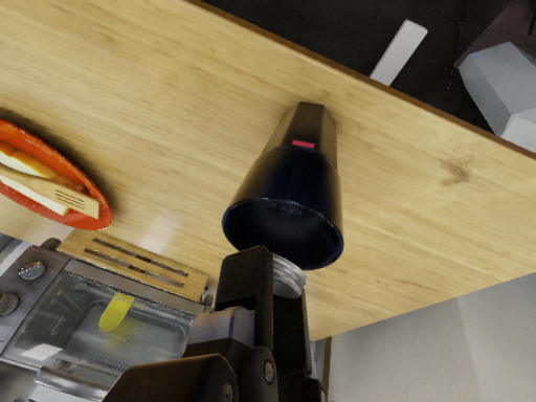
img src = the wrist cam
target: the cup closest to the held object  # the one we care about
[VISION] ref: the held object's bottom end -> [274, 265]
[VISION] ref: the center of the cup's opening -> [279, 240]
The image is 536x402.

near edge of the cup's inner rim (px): [288, 203]
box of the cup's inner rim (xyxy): [223, 200, 340, 269]
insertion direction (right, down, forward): [0.23, -0.73, 0.64]
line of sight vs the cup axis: 58°
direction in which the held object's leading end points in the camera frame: [0.40, -0.77, 0.49]
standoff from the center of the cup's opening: 0.031 m
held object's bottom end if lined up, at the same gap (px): [268, 287]
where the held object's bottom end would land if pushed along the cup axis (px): [286, 214]
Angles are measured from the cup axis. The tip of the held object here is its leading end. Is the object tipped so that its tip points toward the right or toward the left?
Its tip points toward the right.
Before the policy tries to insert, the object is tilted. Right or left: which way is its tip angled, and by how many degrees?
Right, 10 degrees
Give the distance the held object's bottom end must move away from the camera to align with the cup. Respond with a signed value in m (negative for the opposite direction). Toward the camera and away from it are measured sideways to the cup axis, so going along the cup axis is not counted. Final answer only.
+0.027
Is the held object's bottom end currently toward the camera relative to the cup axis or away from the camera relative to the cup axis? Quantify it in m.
toward, 0.027 m
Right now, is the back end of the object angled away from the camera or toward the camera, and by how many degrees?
Away from the camera, 9 degrees
